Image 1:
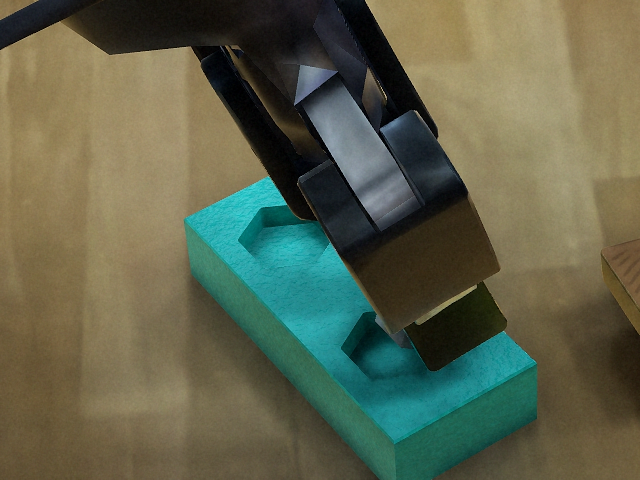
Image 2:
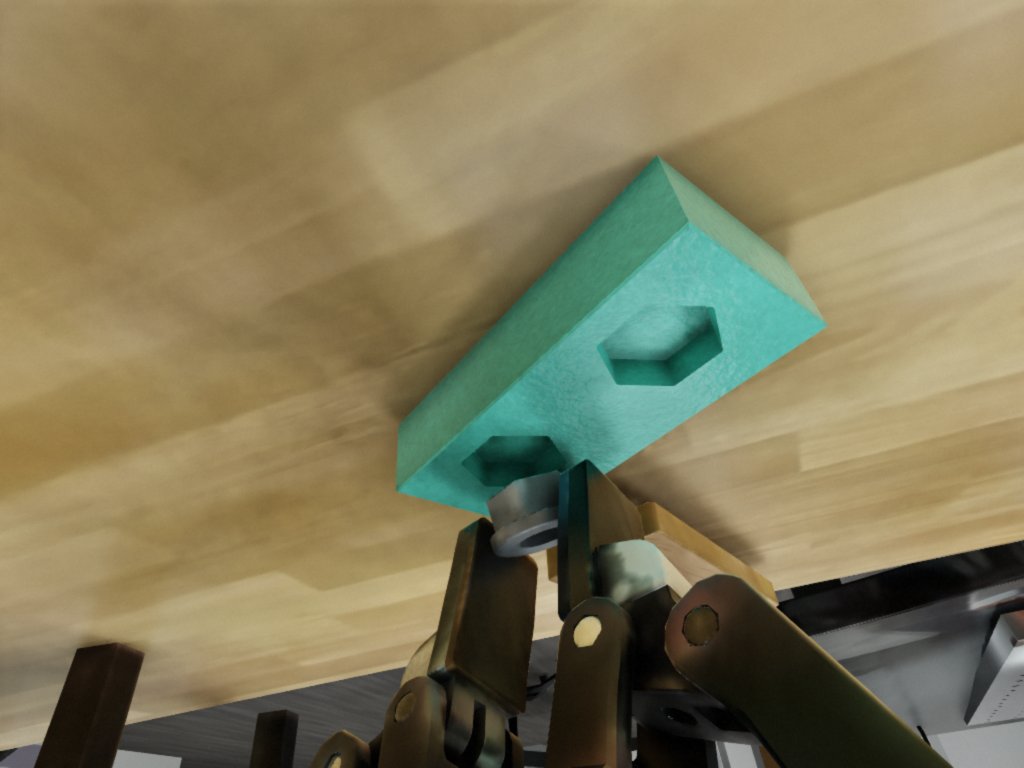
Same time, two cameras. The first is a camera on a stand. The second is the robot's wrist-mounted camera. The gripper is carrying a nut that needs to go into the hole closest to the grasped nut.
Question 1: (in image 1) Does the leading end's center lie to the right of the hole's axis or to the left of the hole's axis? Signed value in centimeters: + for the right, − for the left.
0.62
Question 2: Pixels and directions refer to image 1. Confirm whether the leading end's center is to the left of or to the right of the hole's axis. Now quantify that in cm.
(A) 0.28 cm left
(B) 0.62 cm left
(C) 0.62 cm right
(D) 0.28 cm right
C
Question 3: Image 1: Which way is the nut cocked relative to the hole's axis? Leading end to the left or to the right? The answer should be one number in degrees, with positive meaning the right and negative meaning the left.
-13
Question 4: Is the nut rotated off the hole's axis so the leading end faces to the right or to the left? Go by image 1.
left
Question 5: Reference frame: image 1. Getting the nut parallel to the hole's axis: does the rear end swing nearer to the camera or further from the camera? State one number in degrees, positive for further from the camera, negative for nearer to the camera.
-9
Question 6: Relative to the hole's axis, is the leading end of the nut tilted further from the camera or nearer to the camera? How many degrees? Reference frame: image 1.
9 degrees nearer
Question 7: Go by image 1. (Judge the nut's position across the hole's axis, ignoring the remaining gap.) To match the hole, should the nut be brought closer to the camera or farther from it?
Closer
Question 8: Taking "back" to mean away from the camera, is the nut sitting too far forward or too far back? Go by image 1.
too far back
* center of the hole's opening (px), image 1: (393, 343)
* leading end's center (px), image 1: (419, 326)
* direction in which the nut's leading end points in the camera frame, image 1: [-0.17, 0.80, 0.58]
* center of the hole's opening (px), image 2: (514, 463)
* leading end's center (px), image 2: (528, 490)
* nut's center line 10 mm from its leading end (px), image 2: (542, 530)
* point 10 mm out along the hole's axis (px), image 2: (518, 501)
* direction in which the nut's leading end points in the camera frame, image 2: [-0.30, -0.83, 0.48]
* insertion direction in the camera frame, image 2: [-0.09, -0.76, 0.64]
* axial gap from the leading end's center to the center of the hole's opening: 0.44 cm
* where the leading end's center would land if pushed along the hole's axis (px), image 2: (526, 474)
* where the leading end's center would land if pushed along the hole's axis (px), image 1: (419, 339)
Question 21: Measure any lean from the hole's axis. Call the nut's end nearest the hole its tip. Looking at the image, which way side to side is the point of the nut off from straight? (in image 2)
Left
